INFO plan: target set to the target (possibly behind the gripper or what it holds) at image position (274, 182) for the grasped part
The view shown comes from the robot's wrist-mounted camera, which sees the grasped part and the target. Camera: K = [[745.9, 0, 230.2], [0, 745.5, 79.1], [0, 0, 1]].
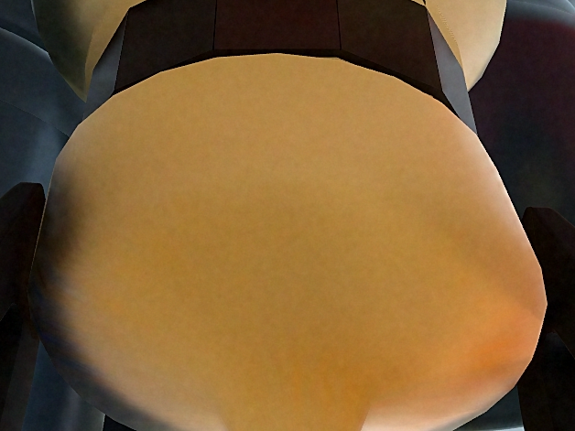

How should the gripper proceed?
Tilt the grasped part's rear end 9° farther from the camera, pivoting on its leading end. Shift the grasped part 2.3 mm closer to the camera. Then push it straight on.
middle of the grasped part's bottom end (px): (273, 232)
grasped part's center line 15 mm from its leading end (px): (275, 329)
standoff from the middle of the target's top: 6.6 mm
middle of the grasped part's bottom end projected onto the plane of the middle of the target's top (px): (273, 191)
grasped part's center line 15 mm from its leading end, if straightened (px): (273, 339)
